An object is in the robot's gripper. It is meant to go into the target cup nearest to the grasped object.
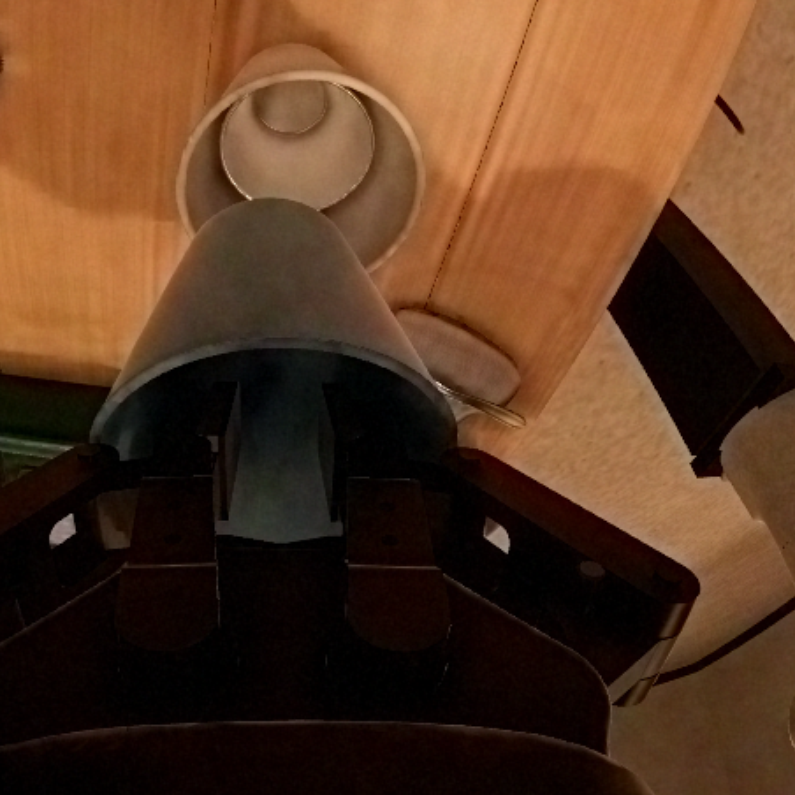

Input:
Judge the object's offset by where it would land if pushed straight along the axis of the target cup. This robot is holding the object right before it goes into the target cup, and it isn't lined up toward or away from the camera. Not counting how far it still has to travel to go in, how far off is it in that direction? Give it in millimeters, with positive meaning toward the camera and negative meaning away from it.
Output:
-5.9 mm

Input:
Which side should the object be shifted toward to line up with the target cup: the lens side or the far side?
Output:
the lens side

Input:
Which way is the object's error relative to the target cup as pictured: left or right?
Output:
Left

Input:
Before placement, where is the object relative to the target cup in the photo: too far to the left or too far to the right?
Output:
It's too far to the left.

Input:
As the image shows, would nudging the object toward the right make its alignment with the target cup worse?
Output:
No
